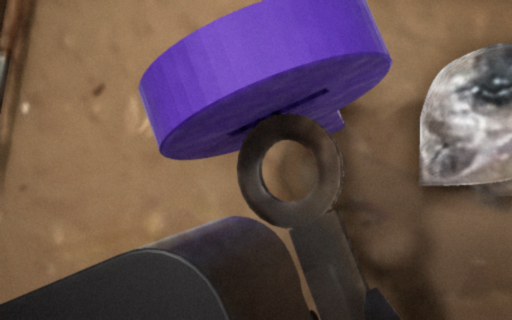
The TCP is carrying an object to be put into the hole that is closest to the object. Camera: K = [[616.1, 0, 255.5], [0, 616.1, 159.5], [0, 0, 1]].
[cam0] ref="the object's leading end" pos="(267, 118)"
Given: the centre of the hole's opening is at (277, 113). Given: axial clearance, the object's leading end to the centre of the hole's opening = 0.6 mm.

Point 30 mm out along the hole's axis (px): (308, 193)

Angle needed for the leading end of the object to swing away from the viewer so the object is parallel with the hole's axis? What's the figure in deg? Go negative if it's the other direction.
+1.7

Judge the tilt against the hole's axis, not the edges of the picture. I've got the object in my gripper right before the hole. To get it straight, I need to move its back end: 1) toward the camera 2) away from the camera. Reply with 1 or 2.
1

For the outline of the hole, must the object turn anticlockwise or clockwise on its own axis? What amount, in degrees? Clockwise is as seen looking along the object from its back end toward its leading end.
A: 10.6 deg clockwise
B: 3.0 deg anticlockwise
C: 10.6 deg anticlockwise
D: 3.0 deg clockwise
A
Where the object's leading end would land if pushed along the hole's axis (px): (267, 116)
